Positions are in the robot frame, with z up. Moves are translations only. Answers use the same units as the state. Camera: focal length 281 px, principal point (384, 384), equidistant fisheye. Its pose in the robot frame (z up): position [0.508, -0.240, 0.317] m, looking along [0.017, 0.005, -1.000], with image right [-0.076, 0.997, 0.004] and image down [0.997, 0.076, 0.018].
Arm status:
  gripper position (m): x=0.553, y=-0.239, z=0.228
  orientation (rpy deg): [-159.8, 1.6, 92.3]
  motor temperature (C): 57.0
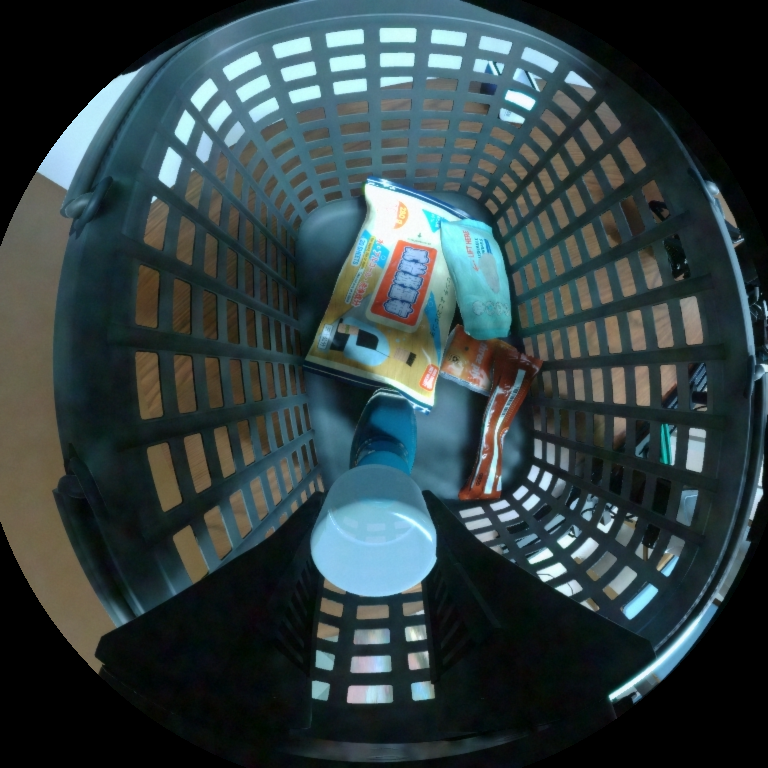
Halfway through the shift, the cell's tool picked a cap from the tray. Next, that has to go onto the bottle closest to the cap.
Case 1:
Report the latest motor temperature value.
57.0 C

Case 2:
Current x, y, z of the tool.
x=0.553, y=-0.239, z=0.228

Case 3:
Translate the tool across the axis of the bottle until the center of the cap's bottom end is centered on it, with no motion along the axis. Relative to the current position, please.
x=0.002, y=0.002, z=0.000
